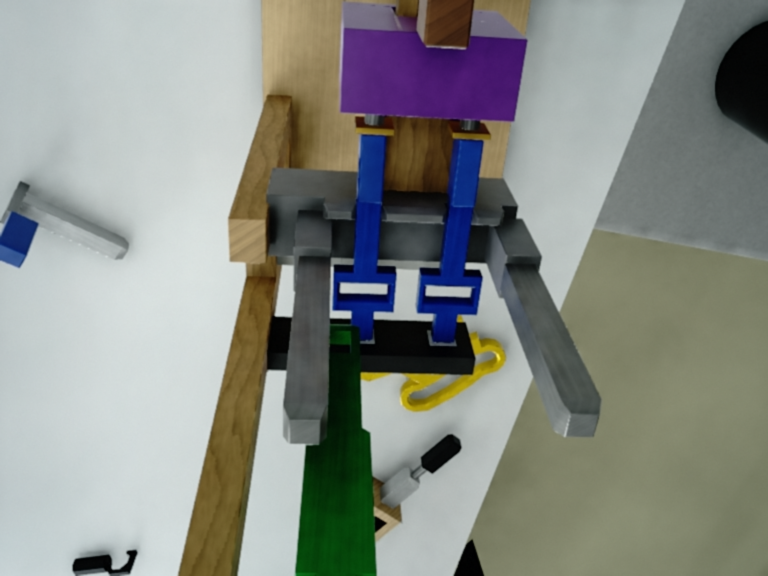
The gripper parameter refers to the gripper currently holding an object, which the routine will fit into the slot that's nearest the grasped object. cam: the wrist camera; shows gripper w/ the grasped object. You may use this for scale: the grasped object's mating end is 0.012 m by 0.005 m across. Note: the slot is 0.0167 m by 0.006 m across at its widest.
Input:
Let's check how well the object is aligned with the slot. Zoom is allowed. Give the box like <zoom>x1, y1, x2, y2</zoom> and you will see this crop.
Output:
<zoom>240, 230, 450, 440</zoom>
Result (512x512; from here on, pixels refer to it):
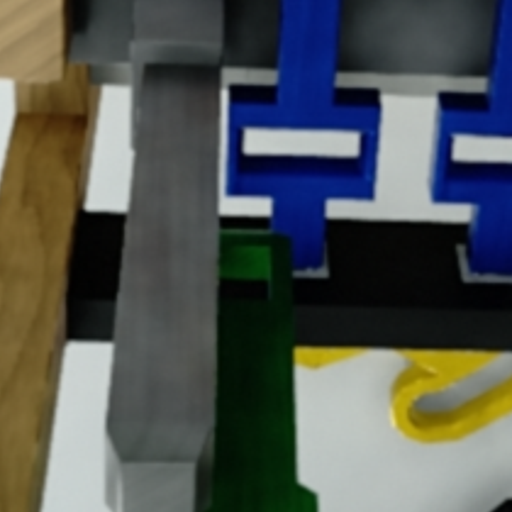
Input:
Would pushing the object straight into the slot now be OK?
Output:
Not yet. Swing the object's tail end 4 deg away from the camera, pivoting on its leading end. Shift the object 8.2 mm right and 1.0 mm away from the camera. Then push it straight in.
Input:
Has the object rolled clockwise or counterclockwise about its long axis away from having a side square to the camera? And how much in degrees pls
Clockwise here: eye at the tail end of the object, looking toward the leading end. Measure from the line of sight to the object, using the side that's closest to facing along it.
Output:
clockwise, 1 deg
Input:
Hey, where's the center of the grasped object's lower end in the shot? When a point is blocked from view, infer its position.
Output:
(245, 235)
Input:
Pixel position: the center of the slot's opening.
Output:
(302, 153)
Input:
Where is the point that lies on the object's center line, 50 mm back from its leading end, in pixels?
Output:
(240, 466)
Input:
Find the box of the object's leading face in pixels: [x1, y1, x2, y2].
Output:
[206, 224, 283, 247]
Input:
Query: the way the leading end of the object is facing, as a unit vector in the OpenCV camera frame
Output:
[-0.04, -0.44, 0.90]
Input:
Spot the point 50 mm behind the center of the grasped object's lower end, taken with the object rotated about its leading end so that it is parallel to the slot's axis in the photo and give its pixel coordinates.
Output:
(245, 492)
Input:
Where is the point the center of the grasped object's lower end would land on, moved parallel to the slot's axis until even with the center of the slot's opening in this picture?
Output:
(244, 149)
